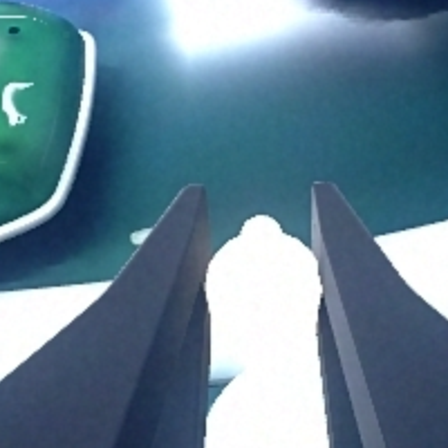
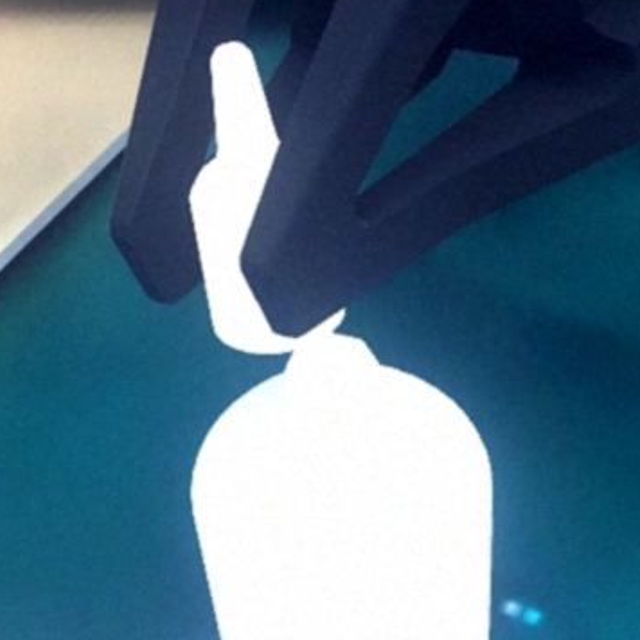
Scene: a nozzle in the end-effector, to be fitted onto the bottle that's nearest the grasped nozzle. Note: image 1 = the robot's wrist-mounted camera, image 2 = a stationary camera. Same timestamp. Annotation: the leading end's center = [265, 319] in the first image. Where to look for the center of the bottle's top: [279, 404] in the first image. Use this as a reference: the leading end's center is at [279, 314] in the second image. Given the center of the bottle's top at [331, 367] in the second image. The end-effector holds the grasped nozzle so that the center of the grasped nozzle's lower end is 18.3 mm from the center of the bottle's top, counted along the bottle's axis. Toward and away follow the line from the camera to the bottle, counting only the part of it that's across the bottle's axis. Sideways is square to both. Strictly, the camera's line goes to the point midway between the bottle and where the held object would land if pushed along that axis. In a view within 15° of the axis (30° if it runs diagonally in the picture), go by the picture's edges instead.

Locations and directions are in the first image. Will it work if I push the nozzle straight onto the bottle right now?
Not yet. Tilt the nozzle's top 5° to the left and 13° further from the camera, pivoting on its leading end. Move the nozzle 5 mm to the left and 7 mm nearer to the camera. Then guide it straight on.
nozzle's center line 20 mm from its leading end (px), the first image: [259, 276]
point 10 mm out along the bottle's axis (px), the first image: [266, 385]
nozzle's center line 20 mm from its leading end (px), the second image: [255, 176]
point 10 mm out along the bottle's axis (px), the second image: [328, 319]
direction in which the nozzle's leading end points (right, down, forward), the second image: [0.12, 0.78, 0.62]
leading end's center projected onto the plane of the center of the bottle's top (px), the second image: [289, 404]
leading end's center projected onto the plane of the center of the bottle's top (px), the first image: [288, 362]

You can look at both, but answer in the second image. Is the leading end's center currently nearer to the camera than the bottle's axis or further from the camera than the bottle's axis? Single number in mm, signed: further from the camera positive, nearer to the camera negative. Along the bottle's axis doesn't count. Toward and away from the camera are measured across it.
-6

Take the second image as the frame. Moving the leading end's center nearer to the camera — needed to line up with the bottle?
no
